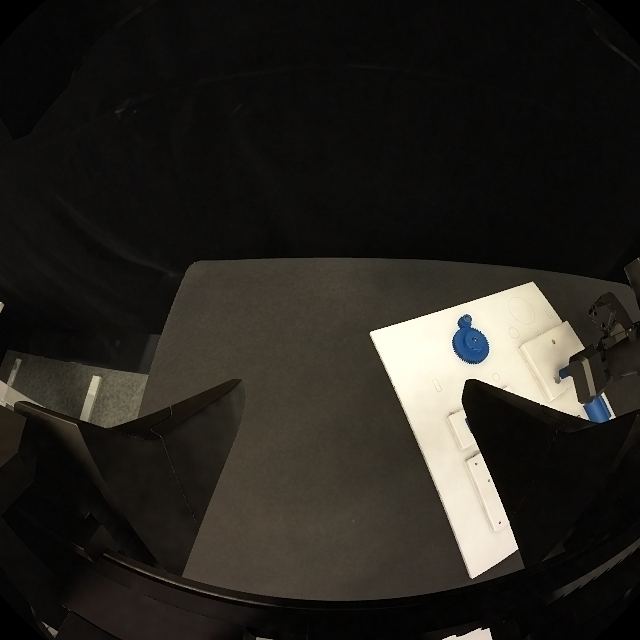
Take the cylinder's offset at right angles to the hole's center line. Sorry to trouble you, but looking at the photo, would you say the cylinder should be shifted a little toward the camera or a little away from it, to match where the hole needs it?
toward
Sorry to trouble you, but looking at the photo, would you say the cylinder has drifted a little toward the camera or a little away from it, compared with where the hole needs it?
away
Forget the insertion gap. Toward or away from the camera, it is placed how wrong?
Too far away from the camera
